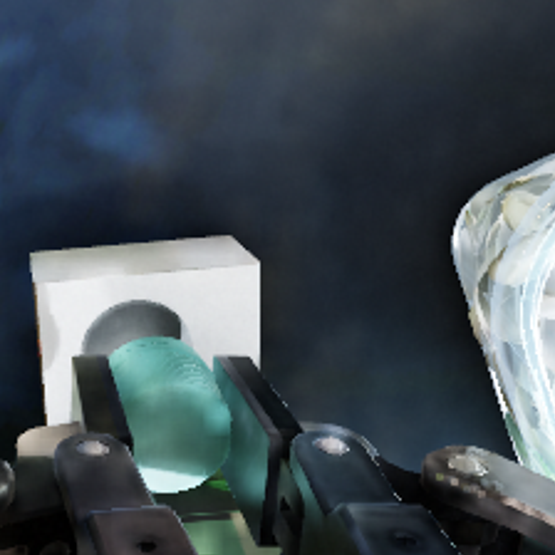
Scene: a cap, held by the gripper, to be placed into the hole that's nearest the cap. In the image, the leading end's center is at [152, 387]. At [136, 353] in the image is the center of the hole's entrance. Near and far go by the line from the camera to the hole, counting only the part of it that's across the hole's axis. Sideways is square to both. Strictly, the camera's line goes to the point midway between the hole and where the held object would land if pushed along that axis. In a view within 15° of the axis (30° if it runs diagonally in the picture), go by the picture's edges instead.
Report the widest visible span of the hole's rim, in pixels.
113
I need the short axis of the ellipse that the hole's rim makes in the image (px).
103
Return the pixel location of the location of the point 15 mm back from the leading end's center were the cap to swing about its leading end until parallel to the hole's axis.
[165, 419]
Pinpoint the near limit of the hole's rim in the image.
[116, 304]
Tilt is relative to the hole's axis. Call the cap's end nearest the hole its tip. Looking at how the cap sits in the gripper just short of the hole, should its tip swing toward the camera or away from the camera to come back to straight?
Its tip should swing 5° away from the camera.
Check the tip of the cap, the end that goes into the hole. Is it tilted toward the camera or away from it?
Toward the camera
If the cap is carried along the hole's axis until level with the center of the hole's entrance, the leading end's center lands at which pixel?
[140, 358]
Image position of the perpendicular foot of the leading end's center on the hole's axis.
[148, 381]
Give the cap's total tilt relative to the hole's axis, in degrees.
5
